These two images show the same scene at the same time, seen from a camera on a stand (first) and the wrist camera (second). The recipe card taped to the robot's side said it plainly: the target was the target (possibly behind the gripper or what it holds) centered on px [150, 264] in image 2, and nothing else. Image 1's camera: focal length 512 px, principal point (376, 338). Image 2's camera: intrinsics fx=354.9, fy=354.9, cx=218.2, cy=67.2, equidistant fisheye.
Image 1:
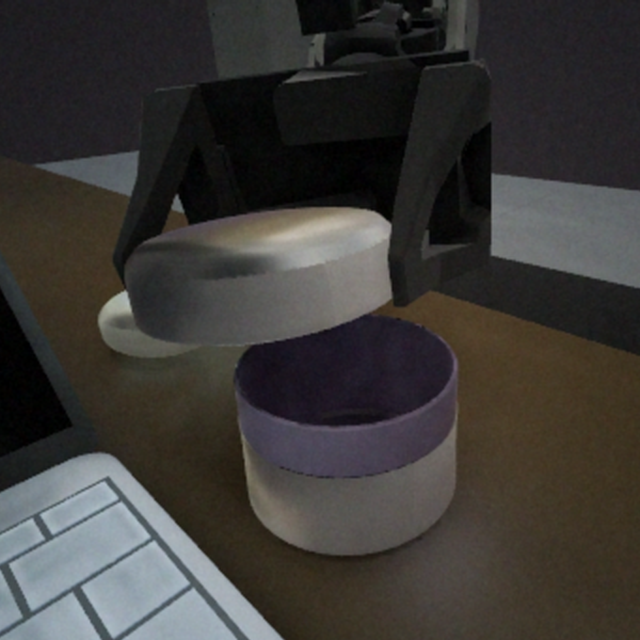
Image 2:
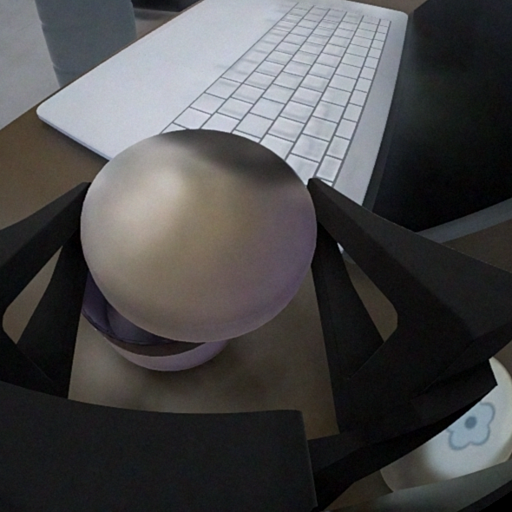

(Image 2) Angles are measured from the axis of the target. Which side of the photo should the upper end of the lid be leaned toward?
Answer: The left.
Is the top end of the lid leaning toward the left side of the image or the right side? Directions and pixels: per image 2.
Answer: Right side
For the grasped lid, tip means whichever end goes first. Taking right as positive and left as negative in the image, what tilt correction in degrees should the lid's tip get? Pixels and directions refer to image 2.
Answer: 4°
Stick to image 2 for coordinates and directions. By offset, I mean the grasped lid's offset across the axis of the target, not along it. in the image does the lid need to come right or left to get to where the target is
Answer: left
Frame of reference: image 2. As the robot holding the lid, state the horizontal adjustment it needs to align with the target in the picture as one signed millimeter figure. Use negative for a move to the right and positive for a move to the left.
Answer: +18.5 mm
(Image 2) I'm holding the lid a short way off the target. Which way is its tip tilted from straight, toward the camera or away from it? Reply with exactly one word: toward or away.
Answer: away
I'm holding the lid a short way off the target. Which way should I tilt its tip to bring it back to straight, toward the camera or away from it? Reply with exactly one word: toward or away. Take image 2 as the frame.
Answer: toward
